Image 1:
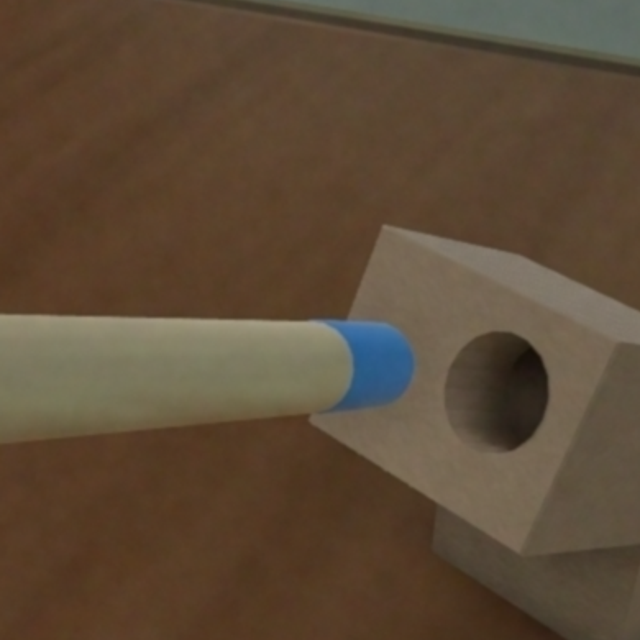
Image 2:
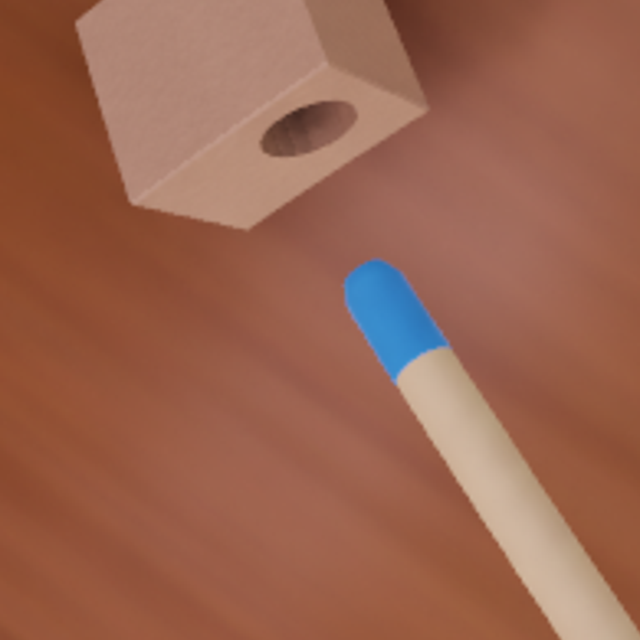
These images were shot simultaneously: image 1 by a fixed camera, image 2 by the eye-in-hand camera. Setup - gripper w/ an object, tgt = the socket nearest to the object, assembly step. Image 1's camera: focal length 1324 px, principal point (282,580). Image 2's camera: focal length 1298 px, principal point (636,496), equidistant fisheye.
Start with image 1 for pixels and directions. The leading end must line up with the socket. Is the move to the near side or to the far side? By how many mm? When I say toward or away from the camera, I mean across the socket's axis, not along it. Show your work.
Image 1: leading end at (386,364), socket at (494,393)
Image 2: leading end at (364,274), socket at (309,129)
Let g be the gap along the axis, d the offset away from image 1's camera, and s the offset downward in image 1
s ≈ -2.0 mm
In image 1 it looks 10.4 mm out along the axis: 0.53 g + 0.85 d + 0.01 s = 10.4
In image 2 it looks 19.2 mm out along the axis: 0.89 g + 0.33 d + 0.31 s = 19.2
Solving: g = 23.1 mm, d = -2.1 mm
Answer: far side, 2.1 mm
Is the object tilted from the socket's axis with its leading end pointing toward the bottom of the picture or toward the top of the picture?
up
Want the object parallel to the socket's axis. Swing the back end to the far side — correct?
yes
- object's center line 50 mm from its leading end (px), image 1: (42,377)
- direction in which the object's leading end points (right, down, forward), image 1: [0.50, -0.16, 0.85]
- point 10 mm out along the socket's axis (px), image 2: (334,194)
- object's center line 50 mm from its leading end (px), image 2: (587,616)
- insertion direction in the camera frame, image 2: [-0.40, -0.91, 0.11]
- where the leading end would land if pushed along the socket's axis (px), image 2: (304,121)
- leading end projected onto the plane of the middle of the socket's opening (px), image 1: (512,375)
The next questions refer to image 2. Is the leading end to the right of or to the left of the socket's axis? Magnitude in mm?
left, 0.1 mm
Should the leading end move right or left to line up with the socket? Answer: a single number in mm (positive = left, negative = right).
-0.1
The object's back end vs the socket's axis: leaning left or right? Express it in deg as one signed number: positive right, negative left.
+10
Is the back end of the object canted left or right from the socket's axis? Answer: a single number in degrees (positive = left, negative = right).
-10
